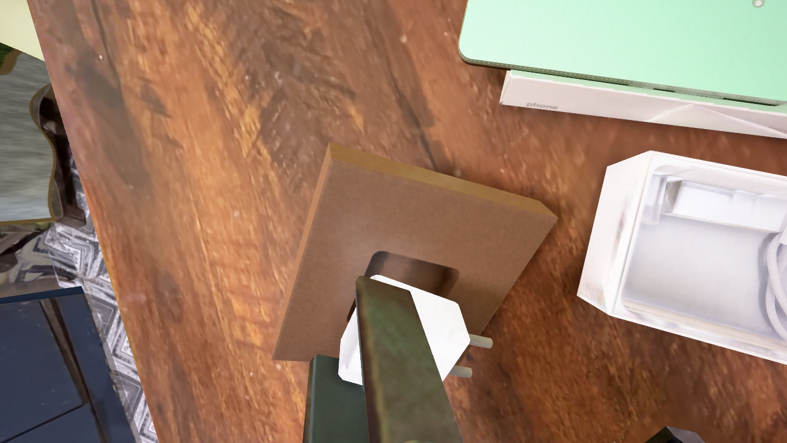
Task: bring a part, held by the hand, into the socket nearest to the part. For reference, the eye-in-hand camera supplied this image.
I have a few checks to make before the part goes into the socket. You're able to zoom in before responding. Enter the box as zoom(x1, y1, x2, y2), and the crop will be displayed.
zoom(240, 160, 510, 430)
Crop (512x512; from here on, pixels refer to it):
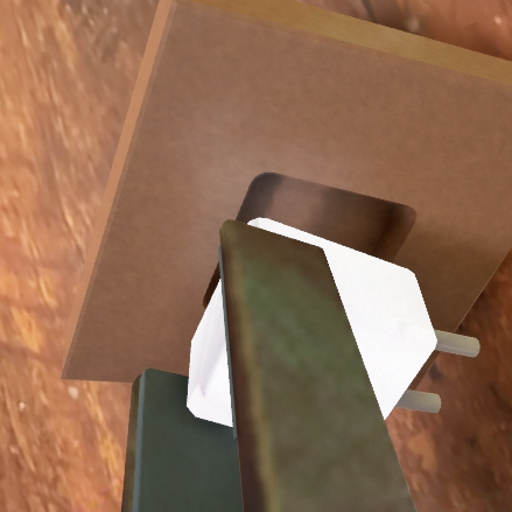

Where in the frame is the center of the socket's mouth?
[309, 260]

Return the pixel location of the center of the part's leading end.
[301, 308]

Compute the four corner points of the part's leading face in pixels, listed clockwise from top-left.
[251, 211], [423, 262], [342, 388], [186, 352]

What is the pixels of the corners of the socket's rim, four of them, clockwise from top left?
[255, 170], [427, 201], [352, 332], [195, 317]

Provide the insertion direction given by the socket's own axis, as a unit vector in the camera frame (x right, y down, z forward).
[-0.20, -0.53, 0.82]

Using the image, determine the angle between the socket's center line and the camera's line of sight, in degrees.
47°

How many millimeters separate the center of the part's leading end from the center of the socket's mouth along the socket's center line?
14.3 mm

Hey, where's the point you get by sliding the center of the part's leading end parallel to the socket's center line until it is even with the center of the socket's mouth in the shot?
[289, 265]

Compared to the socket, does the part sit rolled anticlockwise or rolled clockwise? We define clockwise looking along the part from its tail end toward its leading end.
clockwise

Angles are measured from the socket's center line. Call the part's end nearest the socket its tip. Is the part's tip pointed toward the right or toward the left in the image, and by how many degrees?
Toward the right, 7°

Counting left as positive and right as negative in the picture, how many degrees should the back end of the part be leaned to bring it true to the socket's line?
-7°

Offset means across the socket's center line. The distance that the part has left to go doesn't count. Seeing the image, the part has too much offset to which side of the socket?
The left

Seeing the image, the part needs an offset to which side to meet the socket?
The right

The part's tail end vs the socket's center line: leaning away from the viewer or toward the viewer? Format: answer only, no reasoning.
toward

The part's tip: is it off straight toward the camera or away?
Away, by 6°.
